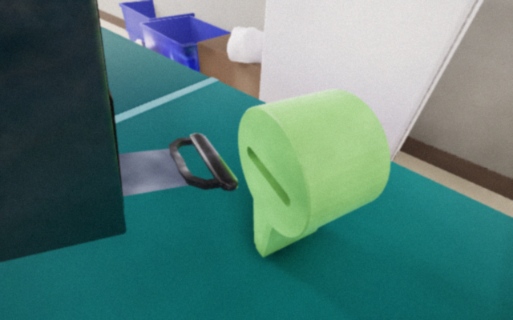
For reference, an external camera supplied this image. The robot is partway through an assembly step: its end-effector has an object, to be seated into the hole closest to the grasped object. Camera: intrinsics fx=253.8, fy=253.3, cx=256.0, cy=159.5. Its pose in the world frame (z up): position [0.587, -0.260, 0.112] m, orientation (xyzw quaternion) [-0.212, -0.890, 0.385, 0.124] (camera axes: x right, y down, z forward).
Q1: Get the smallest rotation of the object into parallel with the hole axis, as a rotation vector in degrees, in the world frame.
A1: [0, 10, 0]

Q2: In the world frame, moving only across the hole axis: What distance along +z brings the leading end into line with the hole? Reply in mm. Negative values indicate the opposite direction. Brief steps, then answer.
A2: Move toward the bottom of the picture ≈ 9.3 mm, along [0.00, 0.74, -0.68]
Move to the far side ≈ 8.0 mm, along [0.00, -0.68, -0.74]
z: 9.3 × -0.68 + 8.0 × -0.74 = -12.2 mm
Final answer: -12.2

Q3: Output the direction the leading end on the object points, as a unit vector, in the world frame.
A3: [-0.99, -0.01, -0.17]

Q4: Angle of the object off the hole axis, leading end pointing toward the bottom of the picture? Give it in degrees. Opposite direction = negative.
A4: +6

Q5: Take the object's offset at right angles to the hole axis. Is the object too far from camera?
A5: No

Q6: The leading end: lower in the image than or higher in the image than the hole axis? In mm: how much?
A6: Higher, 9.3 mm

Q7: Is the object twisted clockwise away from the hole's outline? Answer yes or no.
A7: No

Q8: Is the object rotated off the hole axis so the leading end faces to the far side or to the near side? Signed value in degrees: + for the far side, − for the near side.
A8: +7

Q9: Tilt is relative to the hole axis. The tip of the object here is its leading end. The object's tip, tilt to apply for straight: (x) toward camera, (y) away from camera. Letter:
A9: x

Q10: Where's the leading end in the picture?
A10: [219, 157]

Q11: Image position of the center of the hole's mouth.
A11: [266, 173]

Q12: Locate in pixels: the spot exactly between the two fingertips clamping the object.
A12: [68, 186]

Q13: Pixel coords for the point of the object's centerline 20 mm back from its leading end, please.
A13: [143, 170]

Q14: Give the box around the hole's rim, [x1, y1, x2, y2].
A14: [247, 146, 290, 206]

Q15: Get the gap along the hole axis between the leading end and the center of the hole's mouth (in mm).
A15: 15.9 mm

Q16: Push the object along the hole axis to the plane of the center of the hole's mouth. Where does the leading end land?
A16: [267, 143]
